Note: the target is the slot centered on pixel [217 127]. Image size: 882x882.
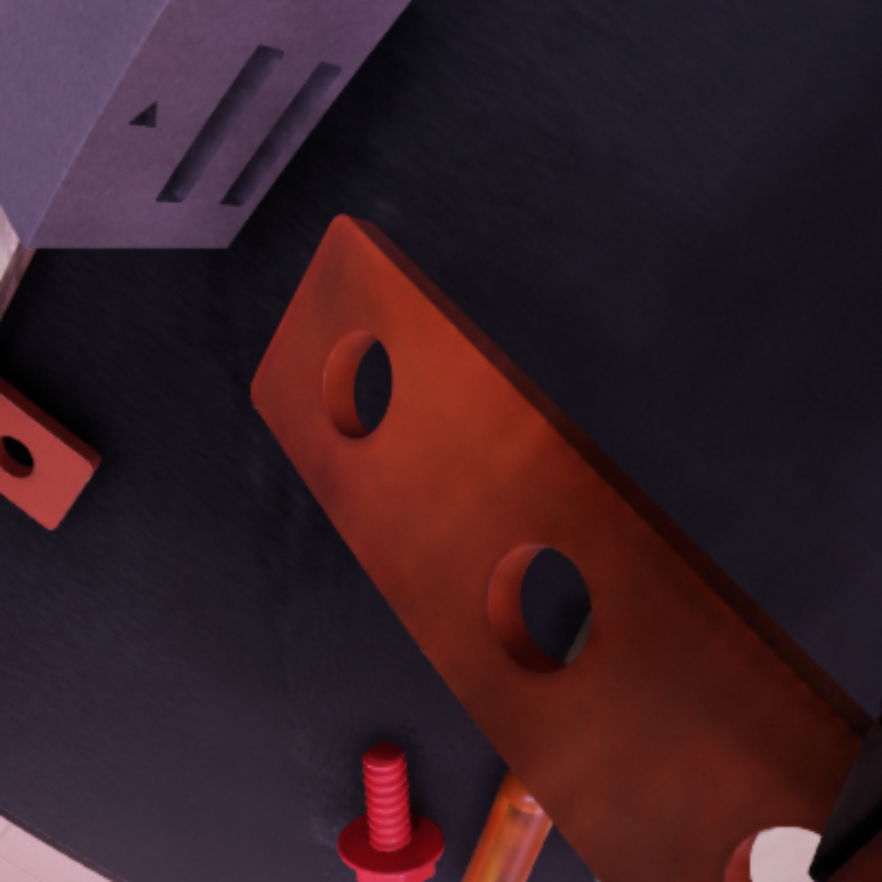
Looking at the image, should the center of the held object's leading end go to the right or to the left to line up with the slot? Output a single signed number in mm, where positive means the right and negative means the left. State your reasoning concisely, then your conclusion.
Leading end at (304, 306), slot at (217, 127)
Gap along the axis ≈ 34.3 mm
Pushed straight in, it lands at (179, 141)
Its miss has a component of 38.6 px to the left
Scale that way ≈ 6.57 px/mm
Offset = 38.6 / 6.57 = 5.9 mm
=> 5.9
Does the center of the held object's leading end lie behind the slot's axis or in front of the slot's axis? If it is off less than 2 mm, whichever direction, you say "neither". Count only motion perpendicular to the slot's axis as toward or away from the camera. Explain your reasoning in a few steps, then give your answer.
Leading end at (304, 306), slot at (217, 127)
Gap along the axis ≈ 34.3 mm
Pushed straight in, it lands at (179, 141)
Its miss has a component of 12.4 px toward the viewer
Scale that way ≈ 3.86 px/mm
Offset = 12.4 / 3.86 = 3.2 mm
=> in front
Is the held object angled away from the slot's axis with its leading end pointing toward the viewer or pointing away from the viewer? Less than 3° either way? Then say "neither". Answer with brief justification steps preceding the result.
If it were straight, the held object would be seen about 66° from end-on
It's seen about 44° from end-on
Its back end leans 66 - 44 = 22° toward the viewer, so its leading end points away from the viewer
=> away
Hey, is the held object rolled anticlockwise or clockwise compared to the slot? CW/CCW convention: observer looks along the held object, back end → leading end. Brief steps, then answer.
Across its leading end, its midline runs from (261, 393) to (351, 212)
Matched to the slot, that would run from (258, 392) to (354, 213)
So it's rolled about 2° anticlockwise
=> anticlockwise
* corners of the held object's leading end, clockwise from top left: (336, 208), (366, 216), (276, 394), (246, 391)
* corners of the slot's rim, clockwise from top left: (259, 44), (286, 51), (182, 202), (154, 201)
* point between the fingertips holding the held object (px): (833, 858)
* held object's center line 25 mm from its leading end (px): (398, 424)
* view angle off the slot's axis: 54°
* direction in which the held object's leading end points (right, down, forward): [-0.55, -0.55, 0.63]
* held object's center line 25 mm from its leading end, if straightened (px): (417, 451)
